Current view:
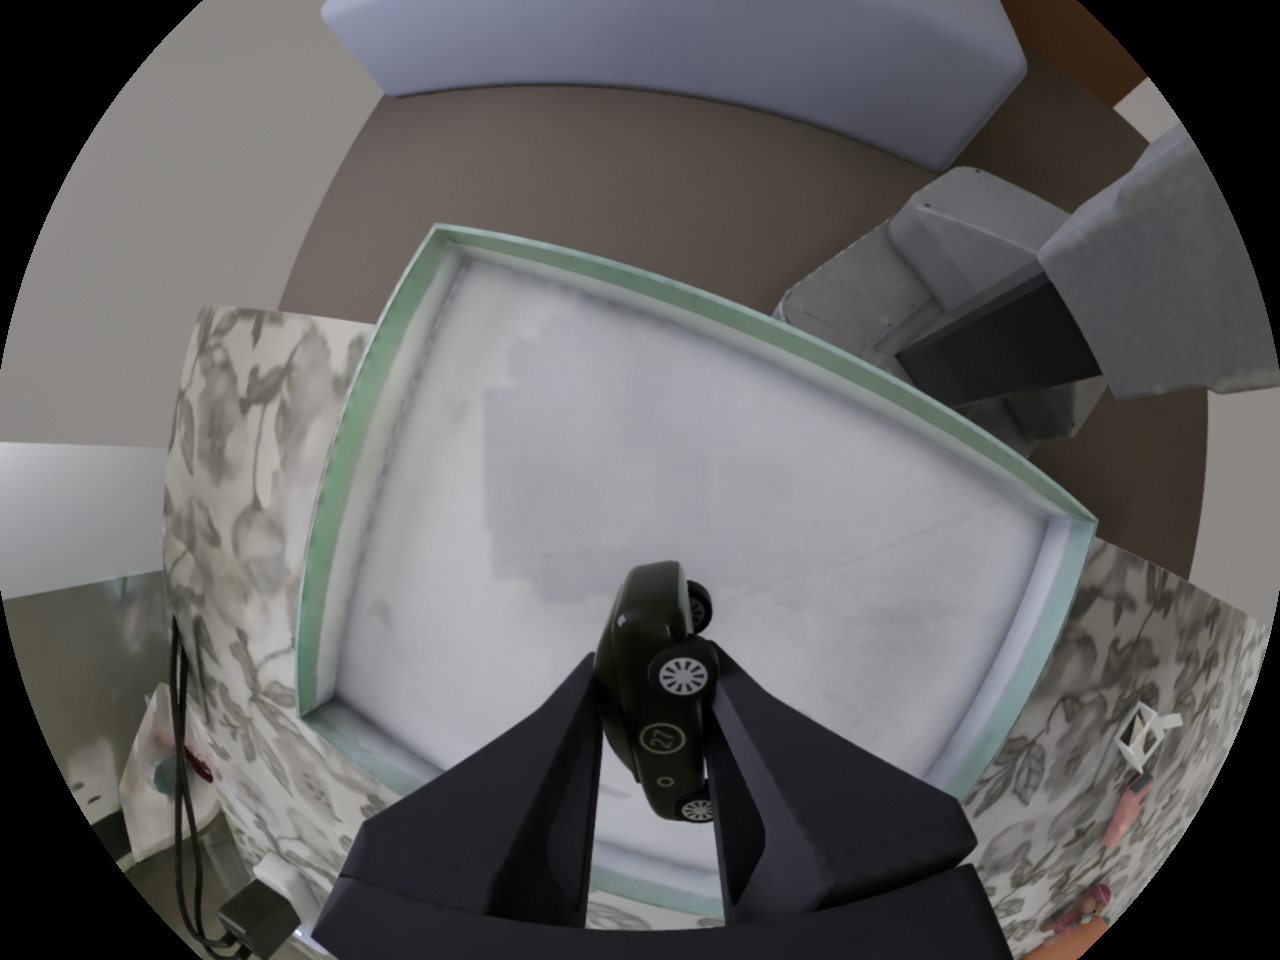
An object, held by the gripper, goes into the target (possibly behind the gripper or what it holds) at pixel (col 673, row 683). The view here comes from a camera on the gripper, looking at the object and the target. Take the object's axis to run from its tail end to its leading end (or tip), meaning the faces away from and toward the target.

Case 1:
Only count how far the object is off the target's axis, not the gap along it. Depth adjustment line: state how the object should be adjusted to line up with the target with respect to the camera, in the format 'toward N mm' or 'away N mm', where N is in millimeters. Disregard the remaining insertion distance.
away 13.5 mm
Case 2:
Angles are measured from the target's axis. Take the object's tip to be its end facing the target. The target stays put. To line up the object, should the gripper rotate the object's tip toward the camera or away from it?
Rotate the tip 11° away from the camera.
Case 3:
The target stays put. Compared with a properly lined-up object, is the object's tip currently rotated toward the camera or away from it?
The tip is rotated 11° toward the camera.
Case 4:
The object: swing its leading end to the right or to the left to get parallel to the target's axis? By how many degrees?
left, 1 degree
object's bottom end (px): (682, 672)
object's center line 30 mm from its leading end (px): (680, 750)
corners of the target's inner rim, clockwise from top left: (426, 223), (1096, 515), (843, 928), (291, 717)
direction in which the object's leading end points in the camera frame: [0.09, -0.21, 0.97]
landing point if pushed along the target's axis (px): (681, 645)
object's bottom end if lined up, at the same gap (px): (672, 713)
